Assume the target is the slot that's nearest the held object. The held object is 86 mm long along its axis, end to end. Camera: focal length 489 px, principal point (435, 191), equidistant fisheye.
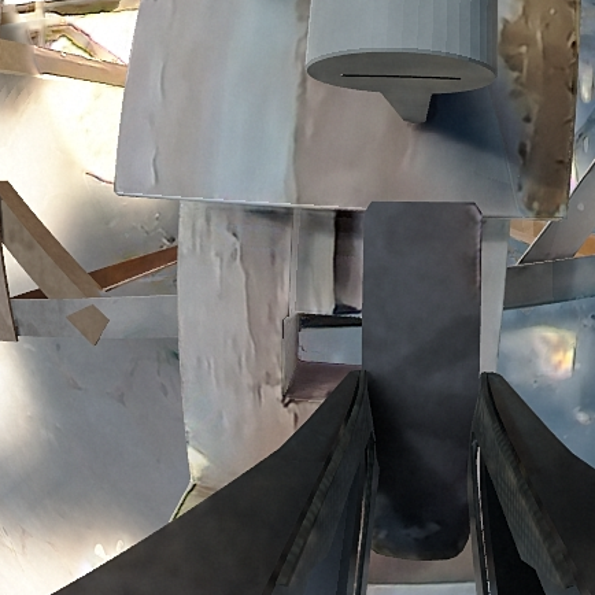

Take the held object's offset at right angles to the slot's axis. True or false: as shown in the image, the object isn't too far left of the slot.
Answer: True
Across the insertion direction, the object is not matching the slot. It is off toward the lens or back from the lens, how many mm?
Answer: Toward the lens, 5.0 mm.
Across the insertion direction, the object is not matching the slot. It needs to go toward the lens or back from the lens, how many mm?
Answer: Back from the lens, 5.0 mm.
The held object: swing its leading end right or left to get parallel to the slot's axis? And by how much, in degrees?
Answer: 0.8° right
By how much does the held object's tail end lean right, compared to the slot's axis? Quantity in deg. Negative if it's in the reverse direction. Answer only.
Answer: 0.8
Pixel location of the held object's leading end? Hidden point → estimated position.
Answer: (423, 201)
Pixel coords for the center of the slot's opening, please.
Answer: (401, 76)
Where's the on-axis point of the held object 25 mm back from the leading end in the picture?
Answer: (421, 329)
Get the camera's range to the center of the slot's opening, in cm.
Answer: 10.0 cm
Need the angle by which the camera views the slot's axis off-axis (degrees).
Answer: 77.5
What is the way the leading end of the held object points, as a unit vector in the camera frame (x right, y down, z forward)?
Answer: [0.02, -1.00, -0.01]
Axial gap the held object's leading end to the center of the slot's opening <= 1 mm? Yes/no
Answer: no
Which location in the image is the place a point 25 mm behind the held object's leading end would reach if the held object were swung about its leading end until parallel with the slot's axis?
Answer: (419, 329)
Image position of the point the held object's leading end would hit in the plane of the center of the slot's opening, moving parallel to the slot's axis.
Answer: (428, 72)
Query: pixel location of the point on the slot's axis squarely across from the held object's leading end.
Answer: (396, 199)
